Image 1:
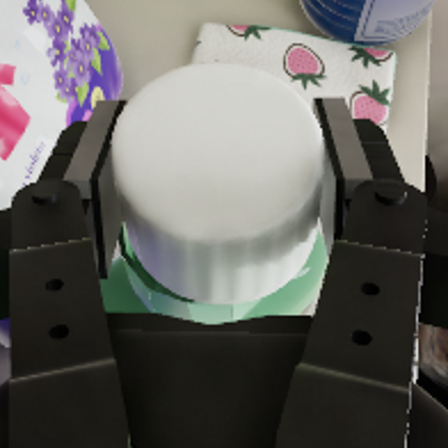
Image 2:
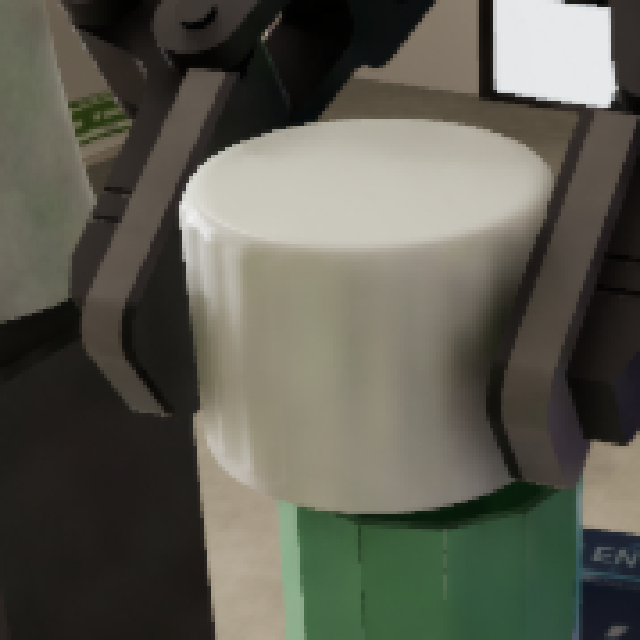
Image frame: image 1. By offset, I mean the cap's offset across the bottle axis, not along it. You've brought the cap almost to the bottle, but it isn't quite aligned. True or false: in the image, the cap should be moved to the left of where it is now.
True
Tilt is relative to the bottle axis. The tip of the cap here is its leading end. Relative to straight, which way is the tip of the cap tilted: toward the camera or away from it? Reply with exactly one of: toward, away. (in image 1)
toward
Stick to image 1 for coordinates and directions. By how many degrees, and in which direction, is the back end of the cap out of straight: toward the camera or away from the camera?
4°, away from the camera
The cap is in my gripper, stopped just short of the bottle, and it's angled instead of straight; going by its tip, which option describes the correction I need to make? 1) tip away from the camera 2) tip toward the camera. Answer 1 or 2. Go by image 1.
1
